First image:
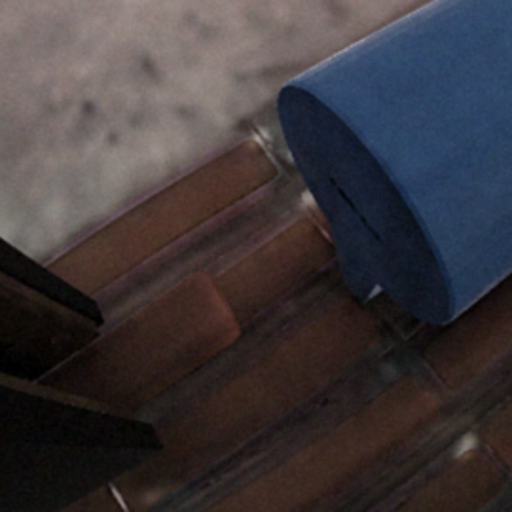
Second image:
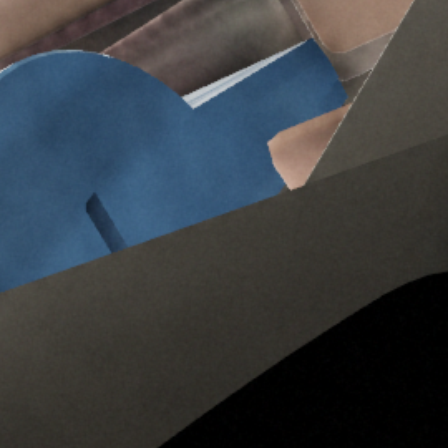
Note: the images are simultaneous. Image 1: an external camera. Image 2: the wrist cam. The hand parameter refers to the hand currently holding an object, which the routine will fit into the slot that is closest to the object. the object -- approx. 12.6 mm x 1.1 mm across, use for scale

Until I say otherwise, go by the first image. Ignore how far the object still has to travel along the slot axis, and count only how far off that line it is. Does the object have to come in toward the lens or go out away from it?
out
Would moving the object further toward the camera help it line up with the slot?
No
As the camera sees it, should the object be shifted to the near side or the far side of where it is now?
the far side
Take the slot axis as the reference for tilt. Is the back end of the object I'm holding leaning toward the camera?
No.
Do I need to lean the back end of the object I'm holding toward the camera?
Yes.
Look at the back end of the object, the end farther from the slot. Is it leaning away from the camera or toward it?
Away
